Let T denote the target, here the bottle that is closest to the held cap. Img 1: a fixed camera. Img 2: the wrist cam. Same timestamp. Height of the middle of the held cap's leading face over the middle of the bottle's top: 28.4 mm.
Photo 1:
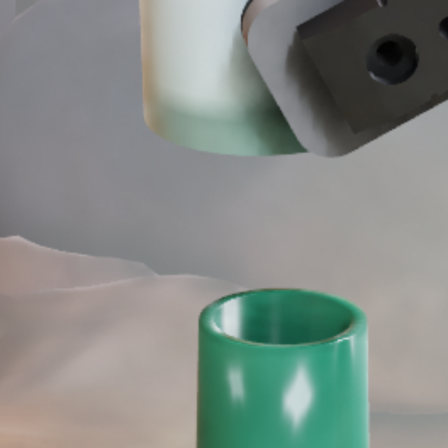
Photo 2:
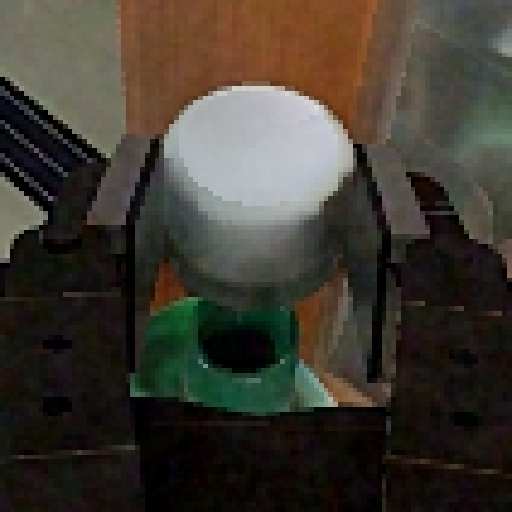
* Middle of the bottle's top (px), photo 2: x=244, y=330
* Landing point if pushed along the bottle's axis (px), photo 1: x=264, y=318
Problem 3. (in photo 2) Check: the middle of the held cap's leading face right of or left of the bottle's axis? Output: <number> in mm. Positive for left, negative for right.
0
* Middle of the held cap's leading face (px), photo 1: x=265, y=112
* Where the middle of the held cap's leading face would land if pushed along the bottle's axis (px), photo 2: x=246, y=320
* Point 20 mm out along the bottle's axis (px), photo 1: x=283, y=174
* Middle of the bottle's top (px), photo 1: x=282, y=318
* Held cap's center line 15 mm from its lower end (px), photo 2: x=256, y=180
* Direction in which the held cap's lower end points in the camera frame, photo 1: [0.02, 0.91, 0.41]
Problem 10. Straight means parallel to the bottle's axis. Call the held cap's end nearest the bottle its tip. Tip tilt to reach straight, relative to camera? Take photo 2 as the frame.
1.6° away from the camera.
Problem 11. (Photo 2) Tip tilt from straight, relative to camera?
1.6° toward the camera.
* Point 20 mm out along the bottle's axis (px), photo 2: x=249, y=273
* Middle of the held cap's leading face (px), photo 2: x=253, y=236
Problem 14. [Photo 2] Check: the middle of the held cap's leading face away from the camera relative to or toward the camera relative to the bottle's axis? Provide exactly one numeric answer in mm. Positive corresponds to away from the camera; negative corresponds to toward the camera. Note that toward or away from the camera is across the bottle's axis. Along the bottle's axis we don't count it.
2
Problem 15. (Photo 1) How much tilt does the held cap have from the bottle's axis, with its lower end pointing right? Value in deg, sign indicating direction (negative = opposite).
1.5
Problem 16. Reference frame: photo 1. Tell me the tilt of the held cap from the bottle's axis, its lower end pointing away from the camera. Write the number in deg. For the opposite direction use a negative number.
1.2
